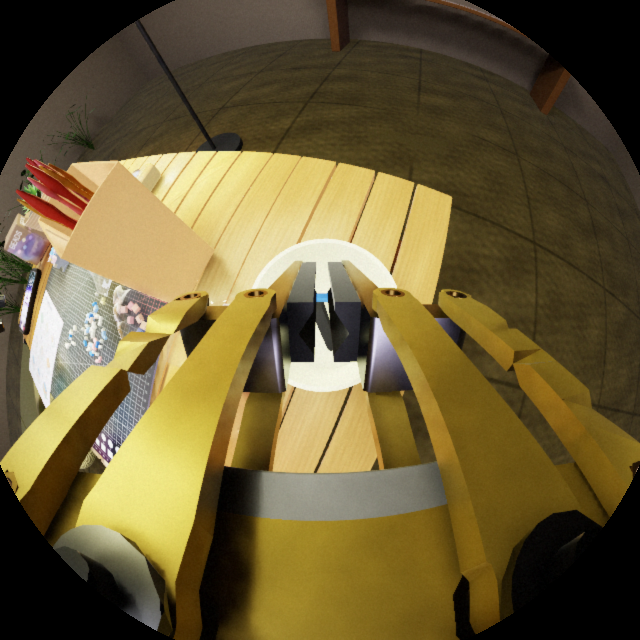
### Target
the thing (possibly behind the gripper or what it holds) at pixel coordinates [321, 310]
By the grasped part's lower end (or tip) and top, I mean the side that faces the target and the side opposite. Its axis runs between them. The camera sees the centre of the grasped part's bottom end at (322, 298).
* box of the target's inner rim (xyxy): [250, 242, 396, 386]
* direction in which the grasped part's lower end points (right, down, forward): [0.01, 0.18, 0.98]
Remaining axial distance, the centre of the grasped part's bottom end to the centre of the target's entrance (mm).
Unclear from nearly end-on: roughly 0 to 10 mm. A side view would help.
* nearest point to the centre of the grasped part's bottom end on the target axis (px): (320, 307)
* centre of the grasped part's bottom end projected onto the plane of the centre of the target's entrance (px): (323, 301)
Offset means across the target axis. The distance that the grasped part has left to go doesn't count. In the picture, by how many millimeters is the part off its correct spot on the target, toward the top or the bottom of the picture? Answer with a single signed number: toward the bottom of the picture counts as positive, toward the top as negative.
-5 mm
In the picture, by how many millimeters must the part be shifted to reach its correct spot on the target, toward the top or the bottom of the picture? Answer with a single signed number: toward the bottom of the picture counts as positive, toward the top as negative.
+5 mm
